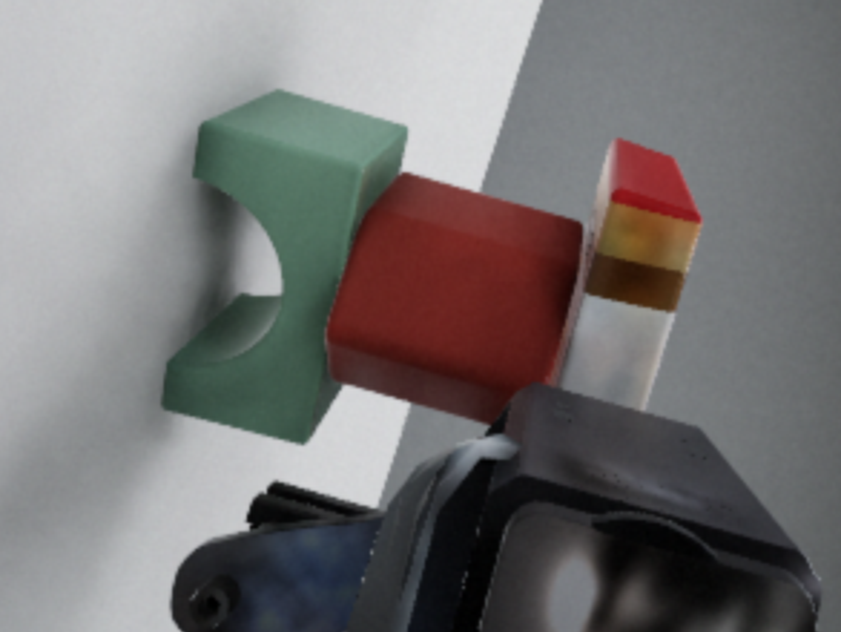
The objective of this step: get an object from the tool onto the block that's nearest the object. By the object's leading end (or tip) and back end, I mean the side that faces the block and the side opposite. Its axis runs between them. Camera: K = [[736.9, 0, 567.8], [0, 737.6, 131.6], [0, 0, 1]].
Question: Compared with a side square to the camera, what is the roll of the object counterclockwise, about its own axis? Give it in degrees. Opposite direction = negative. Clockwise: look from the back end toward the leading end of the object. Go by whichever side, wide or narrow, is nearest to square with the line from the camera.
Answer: +26
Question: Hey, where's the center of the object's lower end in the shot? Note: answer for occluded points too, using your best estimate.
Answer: (562, 326)
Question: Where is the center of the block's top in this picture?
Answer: (558, 324)
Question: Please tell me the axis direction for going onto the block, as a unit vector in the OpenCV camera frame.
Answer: [-0.96, -0.27, 0.00]
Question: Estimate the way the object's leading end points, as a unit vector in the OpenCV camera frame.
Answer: [-0.96, -0.26, 0.01]
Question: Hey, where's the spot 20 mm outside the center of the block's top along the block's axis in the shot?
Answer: (652, 351)
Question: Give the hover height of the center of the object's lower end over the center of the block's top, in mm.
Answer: 1 mm
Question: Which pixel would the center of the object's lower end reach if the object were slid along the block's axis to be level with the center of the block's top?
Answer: (557, 325)
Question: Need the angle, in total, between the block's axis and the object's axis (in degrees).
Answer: 1 degree
